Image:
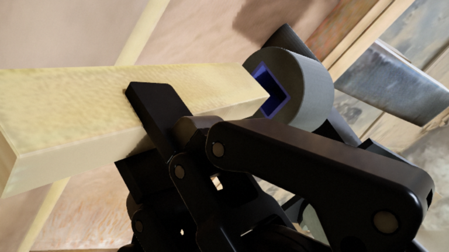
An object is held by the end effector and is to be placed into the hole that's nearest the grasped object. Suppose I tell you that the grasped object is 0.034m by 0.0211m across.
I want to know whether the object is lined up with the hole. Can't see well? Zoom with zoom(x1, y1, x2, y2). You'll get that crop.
zoom(140, 10, 340, 210)
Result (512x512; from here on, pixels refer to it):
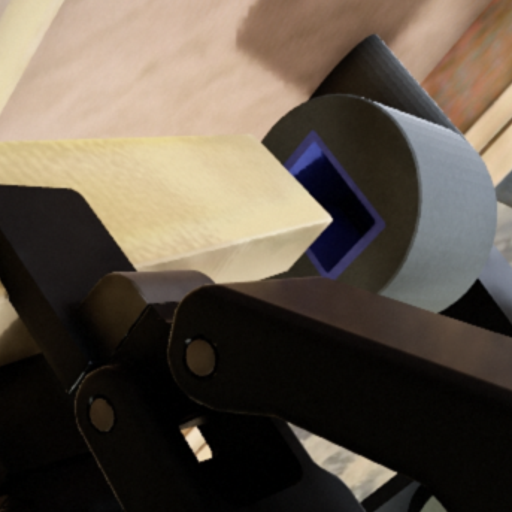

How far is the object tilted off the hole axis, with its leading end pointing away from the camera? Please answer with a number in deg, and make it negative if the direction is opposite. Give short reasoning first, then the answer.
Leading end at (269, 202)
50 mm back along its center line: (166, 220)
If it were straight, that would be at (132, 178)
The difference has a component of 33.8 px toward the camera
At about 2.83 px/mm, that's 33.8 / 2.83 = 11.9 mm
Its rear end leans asin(11.9 / 50) = 14° that way, so its leading end points away from the camera
So: 14

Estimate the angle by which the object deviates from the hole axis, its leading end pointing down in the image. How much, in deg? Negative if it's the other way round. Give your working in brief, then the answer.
Leading end at (269, 202)
50 mm back along its center line: (166, 220)
If it were straight, that would be at (132, 178)
The difference has a component of 35.1 px down in the image
At about 4.33 px/mm, that's 35.1 / 4.33 = 8.1 mm
Its rear end leans asin(8.1 / 50) = 9° that way, so its leading end points up in the image
So: -9

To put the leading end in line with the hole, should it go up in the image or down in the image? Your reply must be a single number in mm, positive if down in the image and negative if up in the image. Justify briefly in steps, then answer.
Leading end at (269, 202), hole at (320, 206)
Gap along the axis ≈ 29.2 mm
Pushed straight in, it lands at (331, 213)
Its miss has a component of 5.0 px down in the image
Scale that way ≈ 3.29 px/mm
Offset = 5.0 / 3.29 = 1.5 mm
So: -1.5

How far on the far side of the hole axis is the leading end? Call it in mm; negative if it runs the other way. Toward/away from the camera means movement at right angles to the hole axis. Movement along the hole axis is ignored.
-4.6

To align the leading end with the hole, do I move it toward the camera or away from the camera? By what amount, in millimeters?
Away, 4.6 mm

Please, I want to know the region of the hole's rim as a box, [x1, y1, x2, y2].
[270, 140, 376, 274]

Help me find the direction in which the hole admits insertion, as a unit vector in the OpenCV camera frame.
[0.69, 0.03, 0.72]

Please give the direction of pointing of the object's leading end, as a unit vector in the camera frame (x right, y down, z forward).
[0.53, -0.18, 0.83]

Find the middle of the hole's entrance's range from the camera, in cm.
25.8 cm

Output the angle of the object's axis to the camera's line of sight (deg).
29 degrees

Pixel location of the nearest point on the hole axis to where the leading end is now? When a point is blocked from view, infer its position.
(258, 195)
